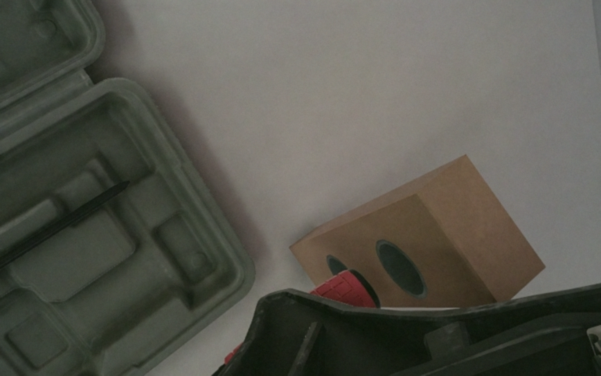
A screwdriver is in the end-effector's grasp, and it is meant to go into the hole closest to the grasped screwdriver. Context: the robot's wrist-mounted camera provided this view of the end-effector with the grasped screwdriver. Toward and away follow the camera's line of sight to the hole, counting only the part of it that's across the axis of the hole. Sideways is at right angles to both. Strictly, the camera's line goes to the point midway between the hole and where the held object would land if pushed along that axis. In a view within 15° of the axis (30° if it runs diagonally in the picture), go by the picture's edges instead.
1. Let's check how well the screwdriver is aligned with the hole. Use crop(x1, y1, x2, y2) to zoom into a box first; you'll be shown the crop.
crop(350, 210, 460, 320)
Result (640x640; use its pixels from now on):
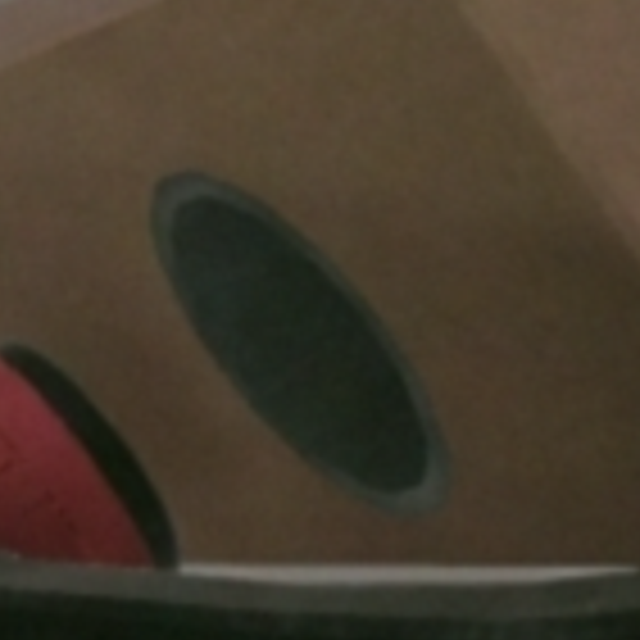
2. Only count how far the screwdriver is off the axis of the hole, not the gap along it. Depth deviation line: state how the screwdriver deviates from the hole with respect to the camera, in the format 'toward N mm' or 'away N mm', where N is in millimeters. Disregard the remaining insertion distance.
away 2.7 mm
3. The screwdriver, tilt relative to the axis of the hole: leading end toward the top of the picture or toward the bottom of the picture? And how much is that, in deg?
down, 2.1 degrees
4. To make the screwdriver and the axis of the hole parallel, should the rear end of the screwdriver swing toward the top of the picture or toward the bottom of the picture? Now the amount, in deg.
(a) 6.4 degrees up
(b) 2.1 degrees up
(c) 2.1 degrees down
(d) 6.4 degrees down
c
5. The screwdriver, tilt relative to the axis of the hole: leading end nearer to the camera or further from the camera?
nearer
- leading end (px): (110, 440)
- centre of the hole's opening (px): (295, 345)
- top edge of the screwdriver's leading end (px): (26, 326)
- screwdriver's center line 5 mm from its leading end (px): (46, 488)
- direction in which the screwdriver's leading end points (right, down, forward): [0.81, -0.55, 0.20]
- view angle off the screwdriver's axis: 78.5 degrees
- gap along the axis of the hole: 0.0123 m
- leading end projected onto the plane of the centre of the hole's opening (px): (256, 323)
